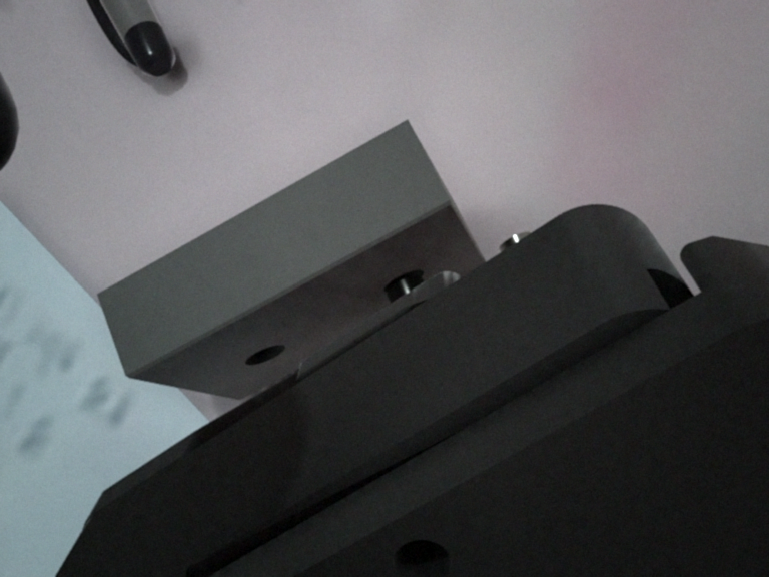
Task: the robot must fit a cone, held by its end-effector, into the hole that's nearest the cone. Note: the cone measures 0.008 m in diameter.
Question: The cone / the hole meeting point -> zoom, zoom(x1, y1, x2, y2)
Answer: zoom(330, 240, 440, 350)
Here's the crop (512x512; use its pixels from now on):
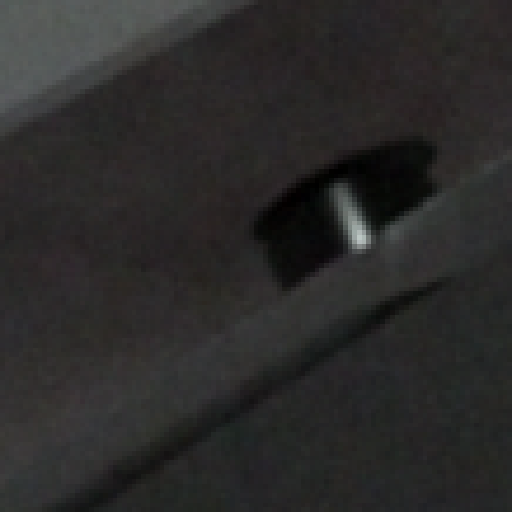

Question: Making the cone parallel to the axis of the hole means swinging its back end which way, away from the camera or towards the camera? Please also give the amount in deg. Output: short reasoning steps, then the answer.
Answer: If it were straight, the cone would be seen about 73° from end-on
It's seen about 66° from end-on
Its back end leans 73 - 66 = 7° towards the camera, so its leading end points away from the camera
=> away, 7 degrees

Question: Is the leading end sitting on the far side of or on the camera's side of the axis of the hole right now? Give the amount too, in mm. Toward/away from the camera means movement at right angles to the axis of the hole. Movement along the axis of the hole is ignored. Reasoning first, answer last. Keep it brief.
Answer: Leading end at [347, 215], hole at [344, 192]
Gap along the axis ≈ 0.5 mm
Pushed straight in, it lands at [342, 205]
Its miss has a component of 10.9 px away from the camera
Scale that way ≈ 7.07 px/mm
Offset = 10.9 / 7.07 = 1.5 mm
=> far side, 1.5 mm
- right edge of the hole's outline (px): [438, 146]
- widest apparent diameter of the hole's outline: 205 px
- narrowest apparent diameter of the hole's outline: 62 px
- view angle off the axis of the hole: 72 degrees
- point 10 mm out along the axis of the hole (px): [445, 398]
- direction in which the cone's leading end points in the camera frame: [-0.40, -0.82, 0.41]
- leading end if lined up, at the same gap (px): [349, 202]
